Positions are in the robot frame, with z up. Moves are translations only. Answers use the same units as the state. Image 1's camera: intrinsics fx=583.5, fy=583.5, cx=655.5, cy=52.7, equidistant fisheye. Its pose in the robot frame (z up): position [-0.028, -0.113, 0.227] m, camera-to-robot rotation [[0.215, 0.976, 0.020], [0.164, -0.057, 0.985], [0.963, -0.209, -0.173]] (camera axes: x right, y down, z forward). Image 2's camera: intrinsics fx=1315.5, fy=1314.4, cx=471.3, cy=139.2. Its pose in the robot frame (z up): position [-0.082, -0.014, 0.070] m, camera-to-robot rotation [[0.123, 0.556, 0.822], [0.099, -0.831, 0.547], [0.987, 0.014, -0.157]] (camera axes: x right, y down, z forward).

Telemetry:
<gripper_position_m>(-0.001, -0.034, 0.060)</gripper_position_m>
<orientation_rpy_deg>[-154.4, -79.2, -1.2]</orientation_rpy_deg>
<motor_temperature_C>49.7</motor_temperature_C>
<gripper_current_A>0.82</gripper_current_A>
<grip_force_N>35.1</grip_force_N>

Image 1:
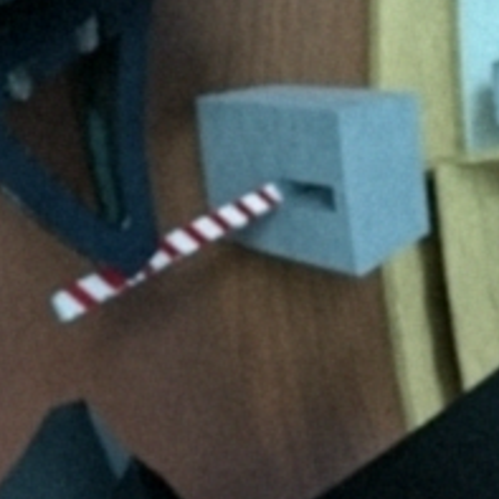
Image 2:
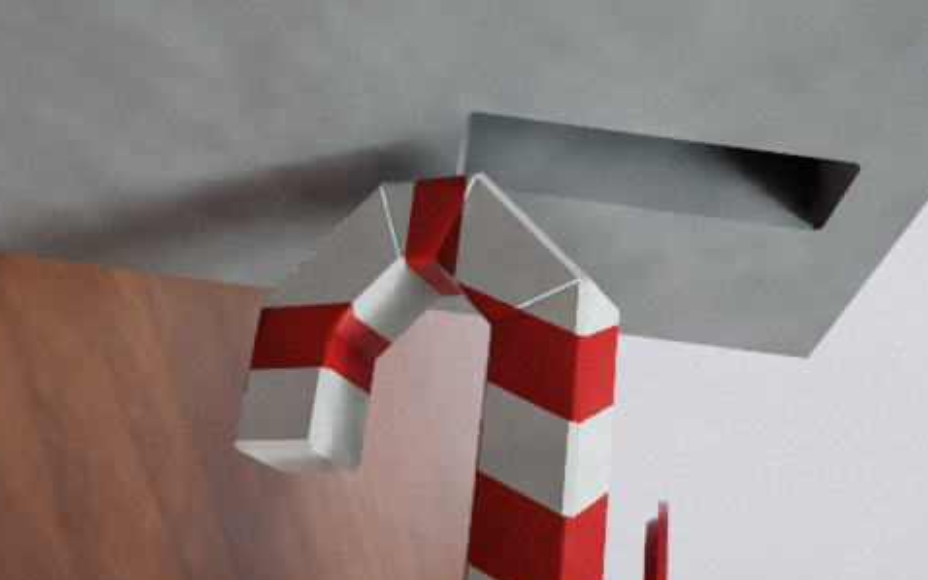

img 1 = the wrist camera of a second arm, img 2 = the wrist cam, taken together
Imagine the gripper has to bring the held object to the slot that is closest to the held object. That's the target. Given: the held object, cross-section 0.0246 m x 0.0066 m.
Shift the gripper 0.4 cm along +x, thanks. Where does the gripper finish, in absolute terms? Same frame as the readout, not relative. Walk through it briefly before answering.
Now at (-0.001, -0.034, 0.060)
Move by (0.004, 0.000, 0.000)
x: -0.001 + 0.004 = 0.003
y: -0.034 + 0.000 = -0.034
z: 0.060 + 0.000 = 0.060
=> (0.003, -0.034, 0.060)
